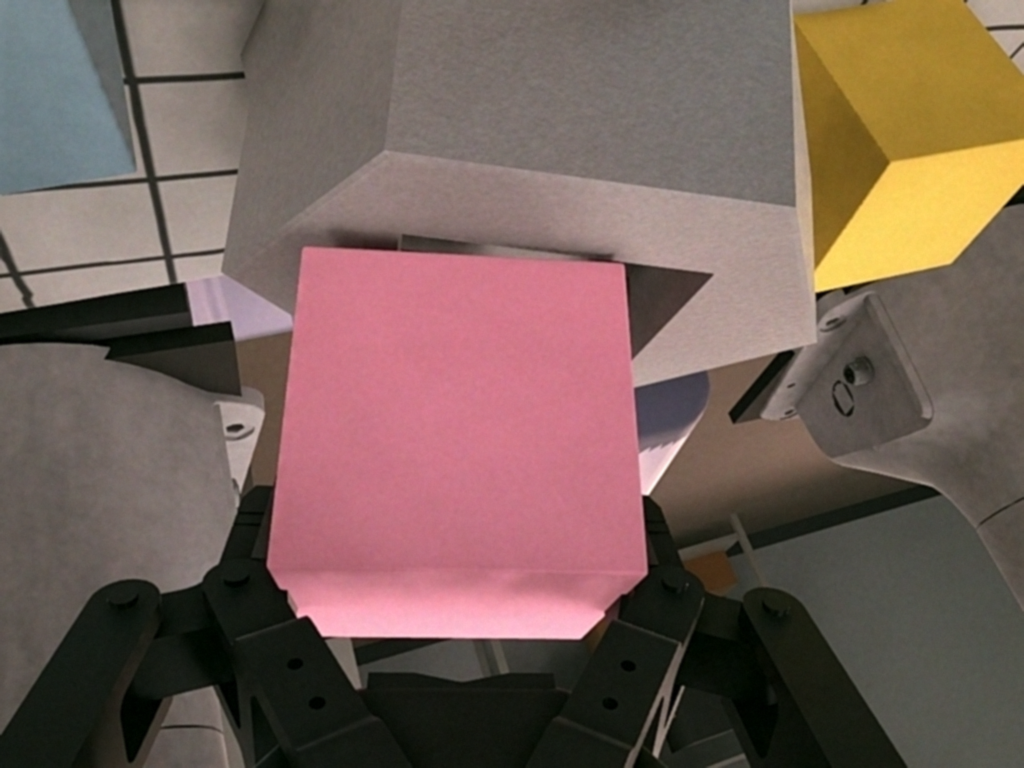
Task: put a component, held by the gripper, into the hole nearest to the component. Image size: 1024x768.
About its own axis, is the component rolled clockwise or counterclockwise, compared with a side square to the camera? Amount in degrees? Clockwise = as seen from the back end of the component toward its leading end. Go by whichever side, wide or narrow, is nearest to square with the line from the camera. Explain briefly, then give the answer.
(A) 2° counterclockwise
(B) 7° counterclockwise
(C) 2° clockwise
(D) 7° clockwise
Across its leading end, its midline runs from (317, 325) to (594, 338)
Square to the camera, that would run from (318, 328) to (595, 335)
So it's rolled about 2° clockwise
Final answer: C

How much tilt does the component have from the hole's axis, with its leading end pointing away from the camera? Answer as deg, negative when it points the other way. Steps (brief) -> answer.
If it were straight, the component would be seen about 70° from end-on
It's seen about 61° from end-on
Its back end leans 70 - 61 = 9° towards the camera, so its leading end points away from the camera
Final answer: 9

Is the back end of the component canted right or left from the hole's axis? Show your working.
Leading end at (458, 332)
50 mm back along its center line: (454, 523)
If it were straight, that would be at (440, 530)
The difference has a component of 14.1 px right
At about 4.31 px/mm, that's 14.1 / 4.31 = 3.3 mm
Its back end leans asin(3.3 / 50) = 4° that way, so its leading end points left
Final answer: right

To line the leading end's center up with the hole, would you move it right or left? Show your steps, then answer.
Leading end at (458, 332), hole at (532, 311)
Gap along the axis ≈ 10.1 mm
Pushed straight in, it lands at (461, 295)
Its miss has a component of 71.7 px left
Scale that way ≈ 3.84 px/mm
Offset = 71.7 / 3.84 = 18.7 mm
Final answer: right

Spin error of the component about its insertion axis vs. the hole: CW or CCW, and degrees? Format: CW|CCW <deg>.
CCW 3

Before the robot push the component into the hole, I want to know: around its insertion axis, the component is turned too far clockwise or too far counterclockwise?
Too far counterclockwise

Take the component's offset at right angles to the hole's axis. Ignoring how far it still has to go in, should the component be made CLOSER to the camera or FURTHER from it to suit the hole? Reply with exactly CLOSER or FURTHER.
FURTHER

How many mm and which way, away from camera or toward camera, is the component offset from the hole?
7.4 mm toward the camera.
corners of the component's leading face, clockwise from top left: (302, 244), (624, 261), (571, 395), (328, 386)
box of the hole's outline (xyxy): [390, 233, 715, 366]
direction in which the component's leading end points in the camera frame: [-0.01, -0.90, 0.43]
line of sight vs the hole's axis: 69°
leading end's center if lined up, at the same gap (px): (529, 346)
